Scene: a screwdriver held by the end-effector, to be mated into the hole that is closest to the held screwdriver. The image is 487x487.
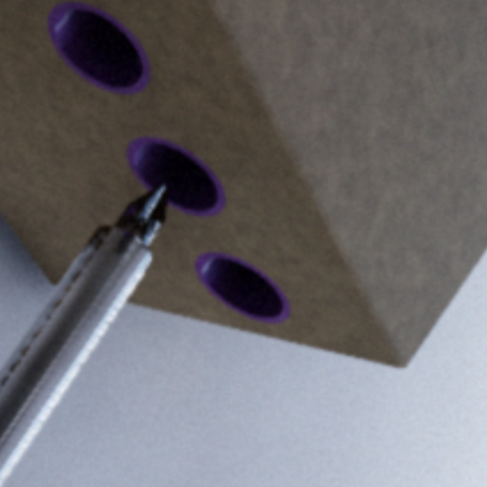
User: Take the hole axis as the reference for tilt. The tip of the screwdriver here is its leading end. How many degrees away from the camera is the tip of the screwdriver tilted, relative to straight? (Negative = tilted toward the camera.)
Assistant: -2.3°
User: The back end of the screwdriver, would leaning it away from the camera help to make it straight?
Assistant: No
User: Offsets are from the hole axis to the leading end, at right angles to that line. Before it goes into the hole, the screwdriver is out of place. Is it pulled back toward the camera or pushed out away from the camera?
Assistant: Pulled back
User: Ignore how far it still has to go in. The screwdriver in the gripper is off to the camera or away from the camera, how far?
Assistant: To the camera, 5.5 mm.
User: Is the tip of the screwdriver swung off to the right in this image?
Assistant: No.
